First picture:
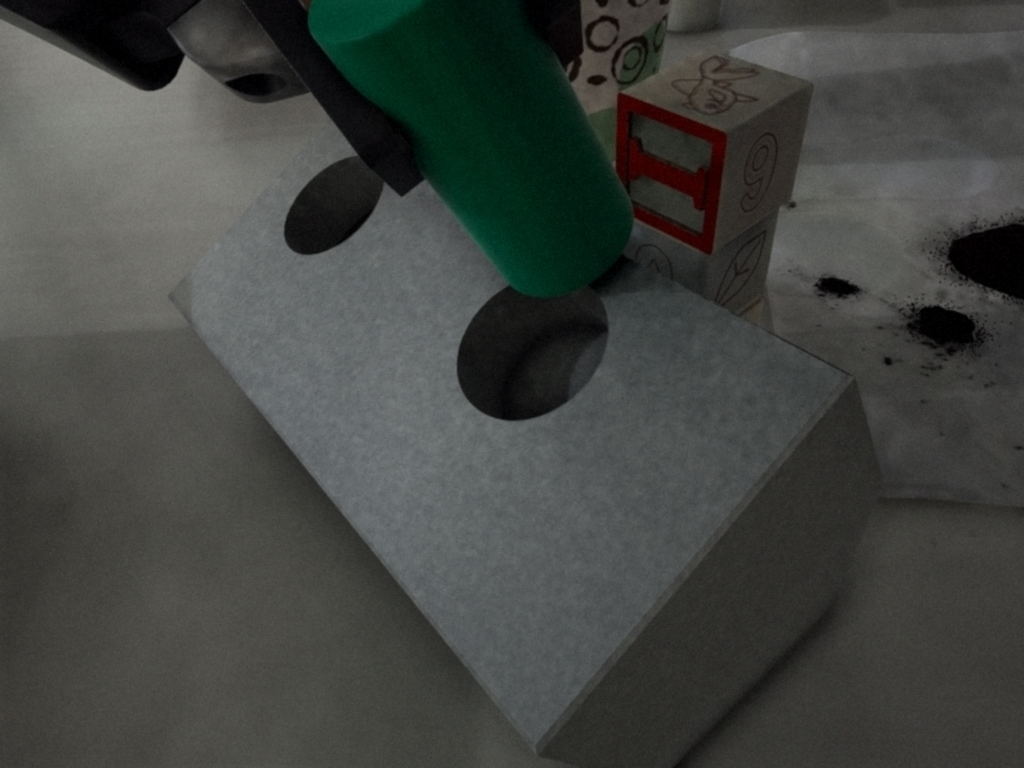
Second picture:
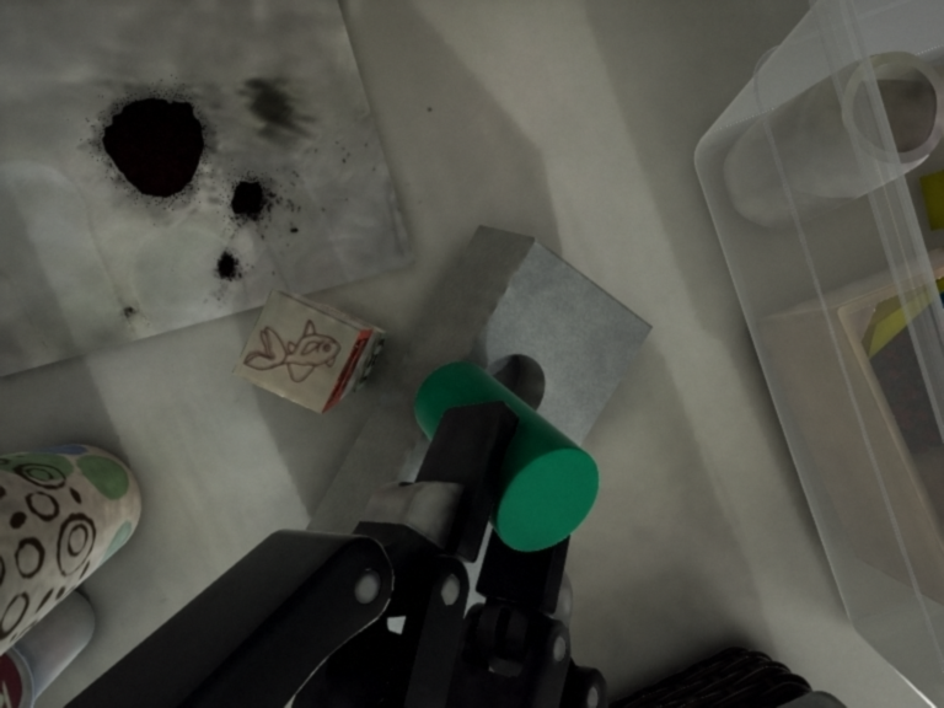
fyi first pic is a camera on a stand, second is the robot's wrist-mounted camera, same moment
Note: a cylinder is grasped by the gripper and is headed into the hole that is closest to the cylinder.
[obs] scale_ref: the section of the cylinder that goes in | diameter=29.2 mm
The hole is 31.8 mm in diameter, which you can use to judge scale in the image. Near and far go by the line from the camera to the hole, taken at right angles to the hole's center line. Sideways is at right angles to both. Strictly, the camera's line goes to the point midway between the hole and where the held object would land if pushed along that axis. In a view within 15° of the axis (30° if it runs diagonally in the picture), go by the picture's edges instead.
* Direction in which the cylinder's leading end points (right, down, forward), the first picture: [0.46, 0.48, 0.75]
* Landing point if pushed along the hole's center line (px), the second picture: [451, 397]
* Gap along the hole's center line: 1.9 mm
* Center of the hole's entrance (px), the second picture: [508, 394]
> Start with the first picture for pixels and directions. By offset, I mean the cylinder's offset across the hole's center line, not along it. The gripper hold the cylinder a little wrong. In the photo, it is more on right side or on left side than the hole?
Right side
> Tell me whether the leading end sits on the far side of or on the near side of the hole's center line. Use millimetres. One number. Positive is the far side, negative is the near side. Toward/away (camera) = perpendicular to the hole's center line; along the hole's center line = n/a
14.7
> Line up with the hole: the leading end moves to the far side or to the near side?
Near side
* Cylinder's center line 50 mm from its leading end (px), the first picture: [425, 25]
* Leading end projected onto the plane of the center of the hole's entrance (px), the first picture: [568, 242]
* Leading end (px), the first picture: [564, 236]
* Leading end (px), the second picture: [453, 399]
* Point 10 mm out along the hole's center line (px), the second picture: [522, 406]
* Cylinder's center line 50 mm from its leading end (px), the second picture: [527, 481]
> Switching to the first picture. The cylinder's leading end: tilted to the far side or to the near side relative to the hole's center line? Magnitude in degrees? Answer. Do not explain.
Near side, 1°
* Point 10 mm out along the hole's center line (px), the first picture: [504, 315]
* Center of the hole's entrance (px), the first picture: [529, 344]
